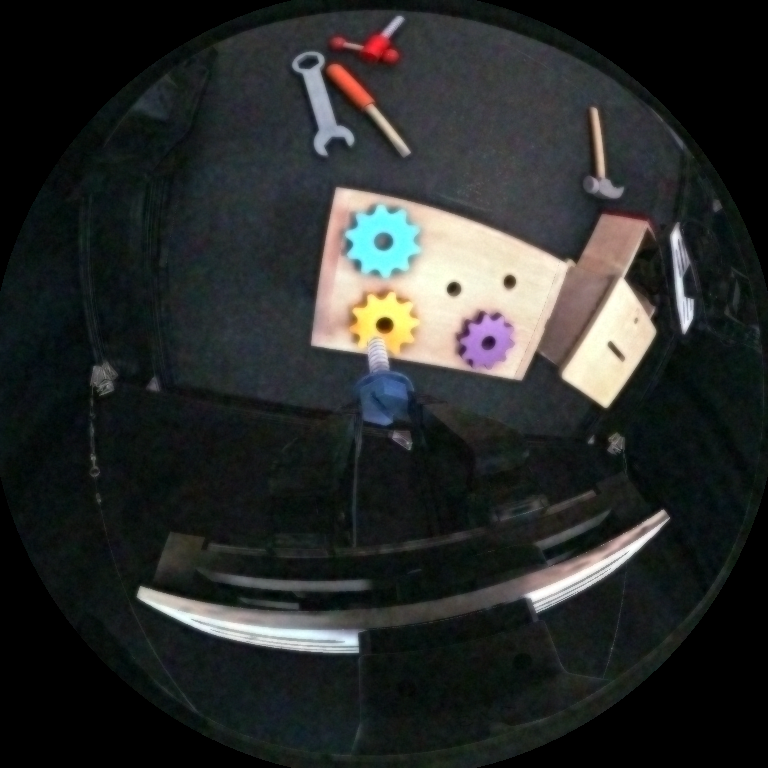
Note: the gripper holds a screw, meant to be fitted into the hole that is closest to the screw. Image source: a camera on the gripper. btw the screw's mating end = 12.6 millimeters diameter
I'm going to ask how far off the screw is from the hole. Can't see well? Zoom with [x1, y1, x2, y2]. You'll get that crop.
[320, 300, 420, 400]
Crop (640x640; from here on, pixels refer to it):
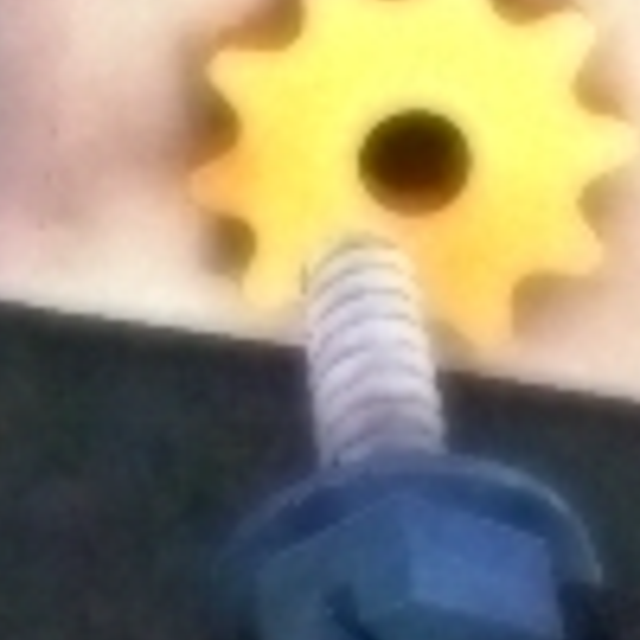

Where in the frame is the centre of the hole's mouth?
(414,164)

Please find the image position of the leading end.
(351,270)

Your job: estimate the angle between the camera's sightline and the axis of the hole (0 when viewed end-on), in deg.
21°

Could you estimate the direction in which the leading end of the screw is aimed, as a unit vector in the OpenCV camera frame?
[-0.10, -0.72, 0.69]

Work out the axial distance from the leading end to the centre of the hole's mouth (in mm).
24 mm

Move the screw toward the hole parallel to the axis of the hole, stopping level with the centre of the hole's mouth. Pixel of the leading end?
(341,188)

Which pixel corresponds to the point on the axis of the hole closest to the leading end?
(434,242)

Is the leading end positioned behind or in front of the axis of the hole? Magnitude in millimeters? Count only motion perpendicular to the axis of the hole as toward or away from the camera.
behind, 1 mm

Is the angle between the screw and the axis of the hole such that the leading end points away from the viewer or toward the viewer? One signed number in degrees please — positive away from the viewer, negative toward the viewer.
-14

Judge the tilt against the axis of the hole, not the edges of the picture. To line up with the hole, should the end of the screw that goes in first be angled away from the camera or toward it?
away

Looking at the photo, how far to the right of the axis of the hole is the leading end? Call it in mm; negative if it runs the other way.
-9

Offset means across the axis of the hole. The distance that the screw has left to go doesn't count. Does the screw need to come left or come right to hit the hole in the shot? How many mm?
Right, 9 mm

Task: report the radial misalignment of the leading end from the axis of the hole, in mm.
9 mm
